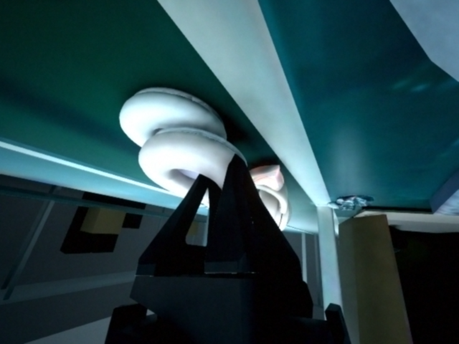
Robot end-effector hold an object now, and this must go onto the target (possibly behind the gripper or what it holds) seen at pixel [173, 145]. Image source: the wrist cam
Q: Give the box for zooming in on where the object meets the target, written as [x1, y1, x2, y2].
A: [50, 20, 300, 270]
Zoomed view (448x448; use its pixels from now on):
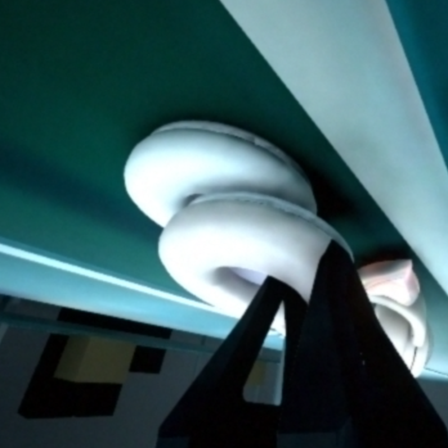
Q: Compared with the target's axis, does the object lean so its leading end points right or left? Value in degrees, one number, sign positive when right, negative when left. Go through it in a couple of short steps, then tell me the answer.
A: Leading end at [270, 251]
20 mm back along its center line: [258, 285]
If it were straight, that would be at [263, 288]
The difference has a component of 5.3 px left
At about 2.04 px/mm, that's 5.3 / 2.04 = 2.6 mm
Its tail end leans asin(2.6 / 20) = 7° that way, so its leading end points right
So: 7
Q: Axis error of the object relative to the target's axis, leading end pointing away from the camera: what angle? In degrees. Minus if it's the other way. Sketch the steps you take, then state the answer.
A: If it were straight, the object would be seen about 68° from end-on
It's seen about 61° from end-on
Its tail end leans 68 - 61 = 7° closer to the camera, so its leading end points farther from the camera
So: 7
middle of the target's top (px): [221, 224]
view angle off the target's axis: 65 degrees
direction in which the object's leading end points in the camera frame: [0.20, -0.86, 0.47]
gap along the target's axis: 11.1 mm
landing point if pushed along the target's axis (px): [273, 232]
